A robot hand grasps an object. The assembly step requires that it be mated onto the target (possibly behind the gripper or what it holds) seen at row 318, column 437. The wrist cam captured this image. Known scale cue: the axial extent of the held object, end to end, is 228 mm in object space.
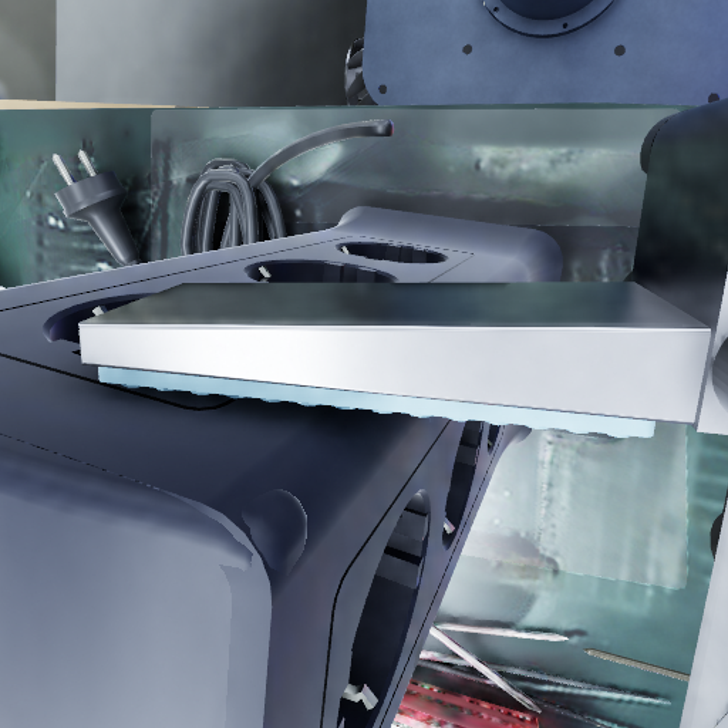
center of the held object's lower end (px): (432, 324)
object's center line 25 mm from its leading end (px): (416, 337)
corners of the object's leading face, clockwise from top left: (339, 202), (568, 233), (528, 451), (322, 398)
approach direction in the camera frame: [0.27, -0.11, 0.96]
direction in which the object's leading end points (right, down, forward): [0.33, -0.17, 0.93]
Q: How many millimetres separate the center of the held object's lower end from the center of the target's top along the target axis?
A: Hard to tell from nearly end-on: roughly 9 to 38 mm. A look from the side would settle it.
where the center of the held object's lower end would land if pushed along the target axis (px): (440, 319)
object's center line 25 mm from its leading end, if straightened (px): (420, 334)
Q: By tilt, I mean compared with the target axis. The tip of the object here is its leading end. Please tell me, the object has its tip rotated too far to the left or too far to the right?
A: Too far to the right.
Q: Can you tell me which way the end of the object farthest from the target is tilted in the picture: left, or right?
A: Left
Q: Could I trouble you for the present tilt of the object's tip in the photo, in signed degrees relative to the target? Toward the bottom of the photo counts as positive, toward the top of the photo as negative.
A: -3.6°
